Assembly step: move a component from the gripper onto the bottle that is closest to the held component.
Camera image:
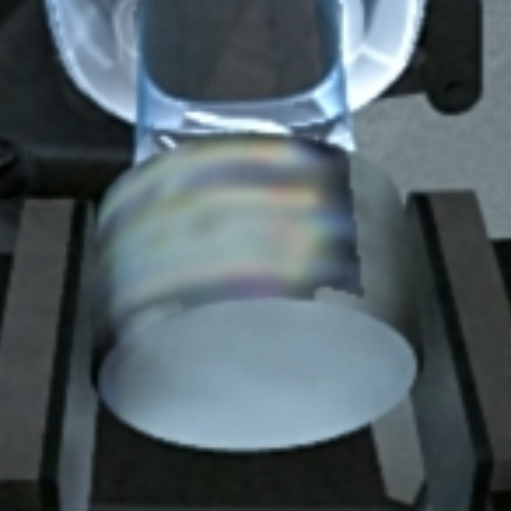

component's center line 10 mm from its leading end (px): (255, 308)
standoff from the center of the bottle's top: 8.3 mm
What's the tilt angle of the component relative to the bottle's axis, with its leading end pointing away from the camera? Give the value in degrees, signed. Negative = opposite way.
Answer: -1.1
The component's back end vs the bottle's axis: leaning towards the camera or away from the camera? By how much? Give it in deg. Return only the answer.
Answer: 1.1 degrees away
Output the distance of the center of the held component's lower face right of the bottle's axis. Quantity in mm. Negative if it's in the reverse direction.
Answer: +0.3
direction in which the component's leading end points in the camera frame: [-0.07, -0.75, 0.65]
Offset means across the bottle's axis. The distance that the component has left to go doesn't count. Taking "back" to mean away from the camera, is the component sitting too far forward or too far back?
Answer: too far forward
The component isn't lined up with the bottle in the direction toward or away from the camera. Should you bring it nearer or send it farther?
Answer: Farther
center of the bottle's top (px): (246, 180)
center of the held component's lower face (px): (251, 227)
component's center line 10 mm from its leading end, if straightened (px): (255, 307)
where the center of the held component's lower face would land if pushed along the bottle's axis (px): (248, 165)
